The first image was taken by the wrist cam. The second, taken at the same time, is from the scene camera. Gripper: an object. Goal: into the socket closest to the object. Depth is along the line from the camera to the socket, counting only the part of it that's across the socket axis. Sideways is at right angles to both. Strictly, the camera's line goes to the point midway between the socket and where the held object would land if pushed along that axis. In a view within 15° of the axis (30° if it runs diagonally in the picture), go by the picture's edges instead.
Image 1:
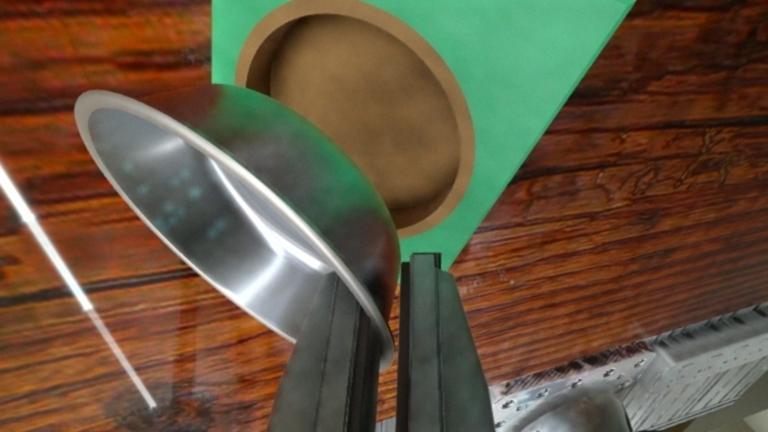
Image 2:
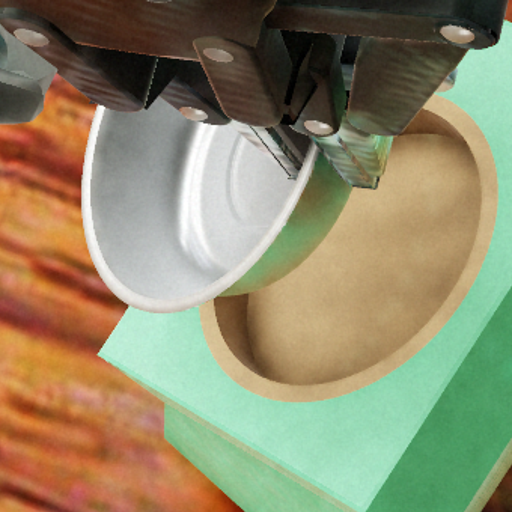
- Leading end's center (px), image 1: [299, 191]
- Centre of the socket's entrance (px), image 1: [345, 139]
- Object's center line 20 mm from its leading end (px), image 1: [238, 254]
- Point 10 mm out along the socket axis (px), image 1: [329, 156]
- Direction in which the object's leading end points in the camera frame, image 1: [0.52, -0.68, 0.51]
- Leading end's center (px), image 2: [279, 160]
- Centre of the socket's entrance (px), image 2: [343, 241]
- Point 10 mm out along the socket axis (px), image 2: [317, 219]
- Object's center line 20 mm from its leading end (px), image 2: [205, 130]
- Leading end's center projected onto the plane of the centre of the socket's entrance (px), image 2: [358, 229]
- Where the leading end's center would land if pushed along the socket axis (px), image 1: [354, 132]
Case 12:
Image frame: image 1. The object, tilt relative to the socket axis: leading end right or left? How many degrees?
Right, 1 degree
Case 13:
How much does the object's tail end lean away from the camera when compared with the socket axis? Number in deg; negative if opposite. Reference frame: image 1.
+15
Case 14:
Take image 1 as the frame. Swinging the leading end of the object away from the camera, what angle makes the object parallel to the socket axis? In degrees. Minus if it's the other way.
+15
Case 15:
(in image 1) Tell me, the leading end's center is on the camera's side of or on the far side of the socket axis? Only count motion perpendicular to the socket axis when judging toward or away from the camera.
Camera's side
